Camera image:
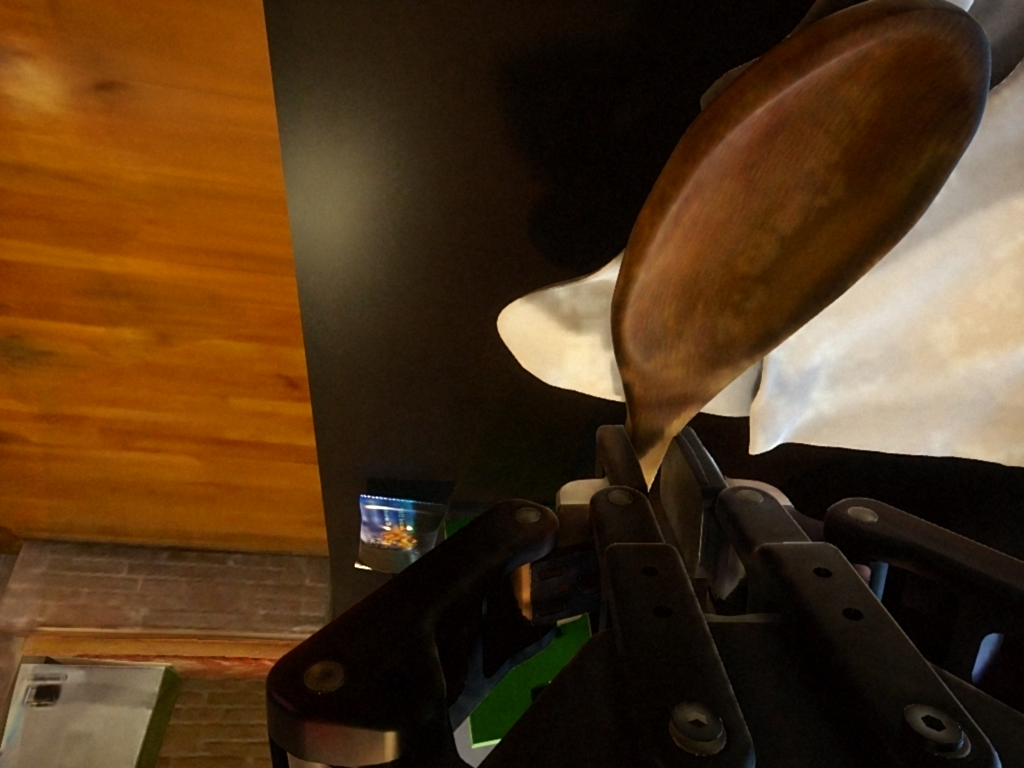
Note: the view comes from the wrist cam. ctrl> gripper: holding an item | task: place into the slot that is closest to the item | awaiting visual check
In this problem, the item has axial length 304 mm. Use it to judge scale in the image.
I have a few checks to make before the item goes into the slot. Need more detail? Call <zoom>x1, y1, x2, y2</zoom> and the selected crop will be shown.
<zoom>490, 560, 620, 690</zoom>
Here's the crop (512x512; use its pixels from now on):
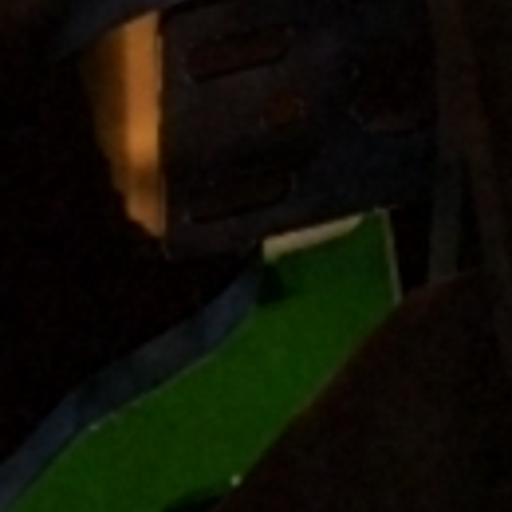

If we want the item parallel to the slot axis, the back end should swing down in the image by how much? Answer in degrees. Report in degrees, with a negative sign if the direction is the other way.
0
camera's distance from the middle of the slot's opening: 35.3 cm

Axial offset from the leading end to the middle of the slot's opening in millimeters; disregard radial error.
Unclear when looking along the axis: about 0 to 35 mm. A side view would help.

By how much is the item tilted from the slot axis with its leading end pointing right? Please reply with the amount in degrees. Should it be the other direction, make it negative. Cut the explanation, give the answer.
1
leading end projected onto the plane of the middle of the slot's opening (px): (260, 236)
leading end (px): (265, 227)

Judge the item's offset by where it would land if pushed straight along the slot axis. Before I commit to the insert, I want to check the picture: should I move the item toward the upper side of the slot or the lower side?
Move it toward the lower side in the picture.

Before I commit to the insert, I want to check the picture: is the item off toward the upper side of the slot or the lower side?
It's off toward the upper side in the picture.

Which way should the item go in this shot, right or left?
It should go left.

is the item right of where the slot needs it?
yes
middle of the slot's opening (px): (209, 276)
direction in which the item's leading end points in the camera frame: [-0.06, 0.53, 0.84]
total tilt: 1°
